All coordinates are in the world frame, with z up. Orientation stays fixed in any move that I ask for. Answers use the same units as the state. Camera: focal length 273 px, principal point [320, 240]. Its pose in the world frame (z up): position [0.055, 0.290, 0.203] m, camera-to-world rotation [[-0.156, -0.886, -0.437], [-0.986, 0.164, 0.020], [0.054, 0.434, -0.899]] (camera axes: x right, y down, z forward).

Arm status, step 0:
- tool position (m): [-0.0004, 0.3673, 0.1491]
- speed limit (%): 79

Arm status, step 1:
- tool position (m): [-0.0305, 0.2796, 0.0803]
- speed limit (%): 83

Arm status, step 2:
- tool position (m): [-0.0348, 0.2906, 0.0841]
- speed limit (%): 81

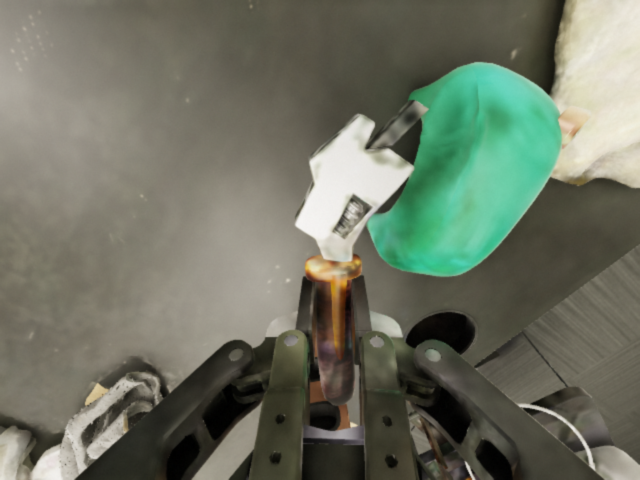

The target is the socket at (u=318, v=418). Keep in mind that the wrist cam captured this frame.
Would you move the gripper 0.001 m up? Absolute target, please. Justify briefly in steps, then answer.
Now at [-0.0348, 0.2906, 0.0841]
Move by [0.0000, 0.0000, 0.0010]
x: -0.0348 + 0.0000 = -0.0348
y: 0.2906 + 0.0000 = 0.2906
z: 0.0841 + 0.0010 = 0.0851
So: [-0.0348, 0.2906, 0.0851]
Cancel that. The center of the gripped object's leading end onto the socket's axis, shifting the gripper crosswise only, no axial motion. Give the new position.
[-0.0348, 0.3054, 0.0924]
